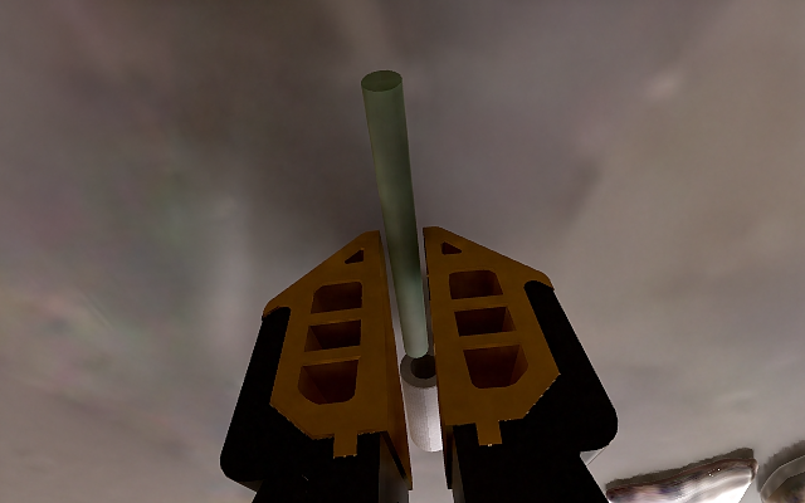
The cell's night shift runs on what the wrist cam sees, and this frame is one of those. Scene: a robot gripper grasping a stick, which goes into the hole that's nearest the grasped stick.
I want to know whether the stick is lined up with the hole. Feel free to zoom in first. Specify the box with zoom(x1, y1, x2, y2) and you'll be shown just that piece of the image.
zoom(350, 270, 530, 450)
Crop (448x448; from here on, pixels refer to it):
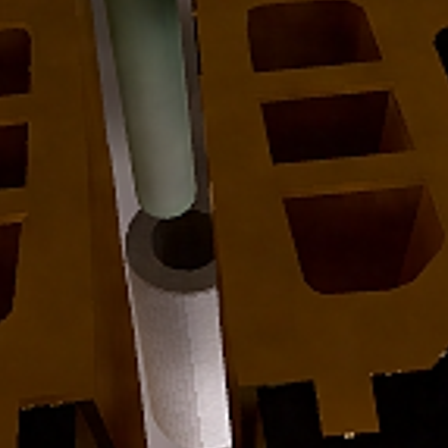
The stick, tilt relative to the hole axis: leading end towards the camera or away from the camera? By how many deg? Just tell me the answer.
Away, 6°
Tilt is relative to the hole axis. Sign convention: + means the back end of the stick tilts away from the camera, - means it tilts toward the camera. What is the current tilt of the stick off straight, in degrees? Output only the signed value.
-6
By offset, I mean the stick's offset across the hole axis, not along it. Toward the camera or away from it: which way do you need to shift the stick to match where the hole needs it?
Away
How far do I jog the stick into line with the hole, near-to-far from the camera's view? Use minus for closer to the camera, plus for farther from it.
+1.8 mm
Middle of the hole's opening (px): [187, 239]
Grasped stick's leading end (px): [166, 191]
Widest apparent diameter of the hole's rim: 75 px
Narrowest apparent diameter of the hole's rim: 62 px
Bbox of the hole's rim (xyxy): [149, 209, 224, 271]
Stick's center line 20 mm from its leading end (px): [154, 104]
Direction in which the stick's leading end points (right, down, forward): [0.09, 0.67, 0.74]
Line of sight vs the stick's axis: 32°
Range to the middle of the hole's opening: 18.5 cm
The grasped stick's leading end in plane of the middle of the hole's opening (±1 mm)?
No
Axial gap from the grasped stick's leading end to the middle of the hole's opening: 13.5 mm
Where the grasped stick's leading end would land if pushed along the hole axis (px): [173, 251]
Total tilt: 6°
